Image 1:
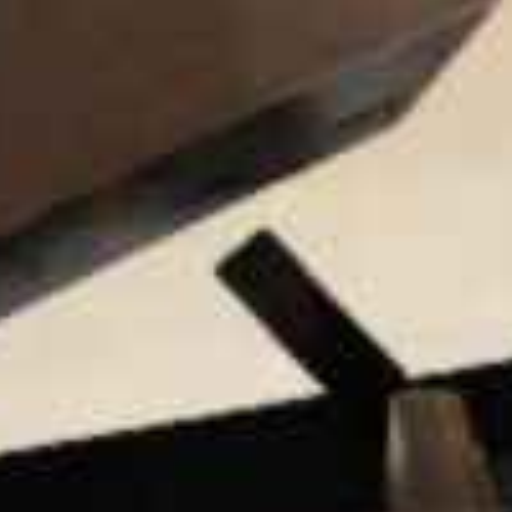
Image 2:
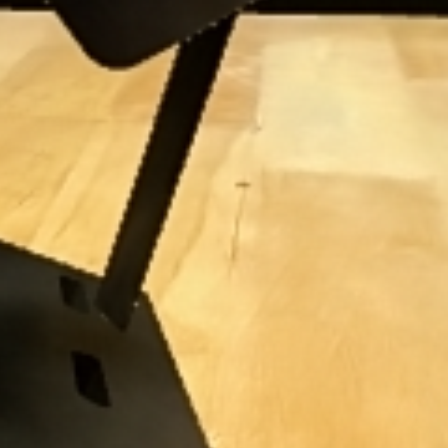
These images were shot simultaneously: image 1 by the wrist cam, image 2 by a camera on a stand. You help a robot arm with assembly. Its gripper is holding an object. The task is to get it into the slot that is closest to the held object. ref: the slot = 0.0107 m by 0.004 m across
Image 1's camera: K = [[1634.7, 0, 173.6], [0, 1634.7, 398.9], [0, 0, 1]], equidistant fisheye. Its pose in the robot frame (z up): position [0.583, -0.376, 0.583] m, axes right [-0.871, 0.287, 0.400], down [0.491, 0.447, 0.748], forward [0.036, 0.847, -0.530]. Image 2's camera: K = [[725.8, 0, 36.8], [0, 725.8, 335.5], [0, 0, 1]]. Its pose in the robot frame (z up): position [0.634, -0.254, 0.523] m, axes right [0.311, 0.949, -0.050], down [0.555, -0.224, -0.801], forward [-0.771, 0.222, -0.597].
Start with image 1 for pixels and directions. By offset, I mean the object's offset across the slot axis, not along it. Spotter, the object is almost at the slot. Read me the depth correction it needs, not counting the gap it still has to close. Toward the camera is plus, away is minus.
-1.1 mm
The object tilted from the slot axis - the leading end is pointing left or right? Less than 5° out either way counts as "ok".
Left
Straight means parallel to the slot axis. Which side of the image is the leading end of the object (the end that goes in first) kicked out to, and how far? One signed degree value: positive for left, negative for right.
14°
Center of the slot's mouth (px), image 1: (202, 194)
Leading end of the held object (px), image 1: (236, 246)
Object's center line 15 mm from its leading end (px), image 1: (330, 343)
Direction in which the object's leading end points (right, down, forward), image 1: [-0.68, -0.72, 0.11]
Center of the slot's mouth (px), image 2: (90, 377)
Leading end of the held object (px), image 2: (107, 320)
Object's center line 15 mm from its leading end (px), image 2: (151, 184)
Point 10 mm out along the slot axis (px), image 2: (128, 303)
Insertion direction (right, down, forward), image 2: [-0.37, 0.82, 0.44]
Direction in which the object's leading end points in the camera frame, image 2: [-0.28, 0.93, 0.24]
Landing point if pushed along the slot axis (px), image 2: (80, 374)
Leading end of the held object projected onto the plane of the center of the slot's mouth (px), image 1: (204, 190)
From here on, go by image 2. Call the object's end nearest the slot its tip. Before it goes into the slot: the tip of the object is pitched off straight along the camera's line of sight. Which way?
Toward the lens
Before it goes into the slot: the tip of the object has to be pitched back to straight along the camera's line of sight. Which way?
Away from the lens
